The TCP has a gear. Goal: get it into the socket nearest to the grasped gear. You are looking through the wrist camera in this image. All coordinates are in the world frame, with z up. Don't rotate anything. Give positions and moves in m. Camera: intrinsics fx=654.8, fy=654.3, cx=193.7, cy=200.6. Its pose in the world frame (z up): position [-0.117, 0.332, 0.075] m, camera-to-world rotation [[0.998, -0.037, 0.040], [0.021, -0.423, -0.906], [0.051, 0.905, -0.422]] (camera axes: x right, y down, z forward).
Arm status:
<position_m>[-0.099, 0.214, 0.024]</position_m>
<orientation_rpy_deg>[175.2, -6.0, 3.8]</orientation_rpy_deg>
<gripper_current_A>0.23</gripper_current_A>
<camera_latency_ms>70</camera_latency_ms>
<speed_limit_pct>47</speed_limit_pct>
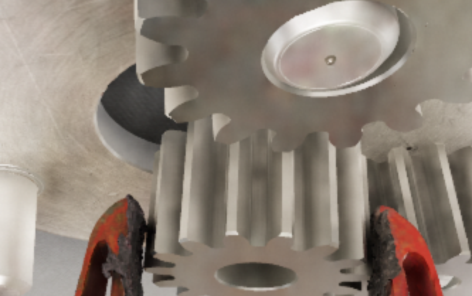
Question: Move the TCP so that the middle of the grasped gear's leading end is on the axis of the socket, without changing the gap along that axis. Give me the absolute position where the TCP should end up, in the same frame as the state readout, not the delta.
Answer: [-0.106, 0.223, 0.024]
